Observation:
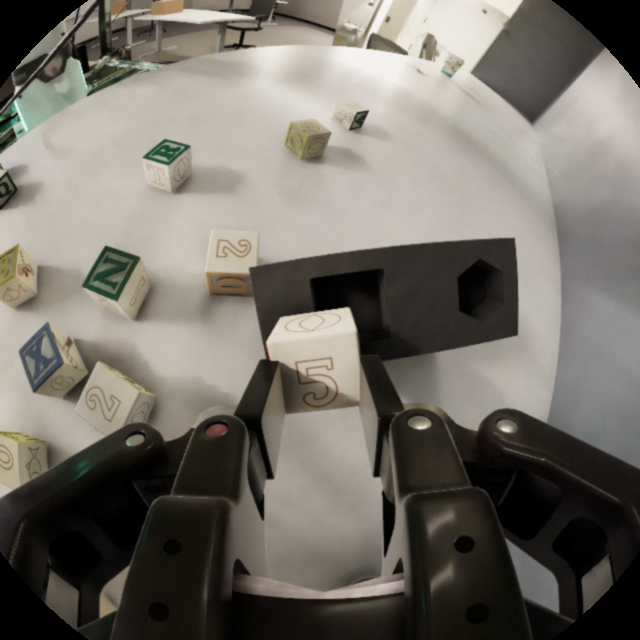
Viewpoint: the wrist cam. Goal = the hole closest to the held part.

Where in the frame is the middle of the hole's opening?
(351, 309)
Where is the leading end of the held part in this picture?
(320, 343)
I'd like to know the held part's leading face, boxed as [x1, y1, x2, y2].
[279, 306, 358, 377]
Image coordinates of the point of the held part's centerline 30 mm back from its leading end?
(317, 376)
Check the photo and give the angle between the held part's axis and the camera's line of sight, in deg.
22°
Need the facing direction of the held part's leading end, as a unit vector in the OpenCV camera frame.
[0.03, -0.29, 0.96]
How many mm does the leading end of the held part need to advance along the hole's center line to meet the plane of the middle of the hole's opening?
Unclear when looking along the axis: probably 0 to 7 mm. A look from the side would settle it.
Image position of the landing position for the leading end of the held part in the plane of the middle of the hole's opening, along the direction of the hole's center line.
(320, 341)
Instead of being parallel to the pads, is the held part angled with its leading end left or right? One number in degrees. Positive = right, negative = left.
1
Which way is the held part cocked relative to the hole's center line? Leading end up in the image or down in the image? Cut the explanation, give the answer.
Up
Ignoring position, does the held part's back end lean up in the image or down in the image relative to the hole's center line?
Down
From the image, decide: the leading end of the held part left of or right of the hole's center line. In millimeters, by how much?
Left, 13.9 mm
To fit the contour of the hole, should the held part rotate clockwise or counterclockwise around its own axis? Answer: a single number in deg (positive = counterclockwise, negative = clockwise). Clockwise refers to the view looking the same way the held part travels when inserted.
0
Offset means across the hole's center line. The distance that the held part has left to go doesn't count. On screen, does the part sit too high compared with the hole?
No
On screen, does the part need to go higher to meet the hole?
Yes
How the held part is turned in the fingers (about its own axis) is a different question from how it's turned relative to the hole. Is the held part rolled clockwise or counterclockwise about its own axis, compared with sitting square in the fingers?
Counterclockwise
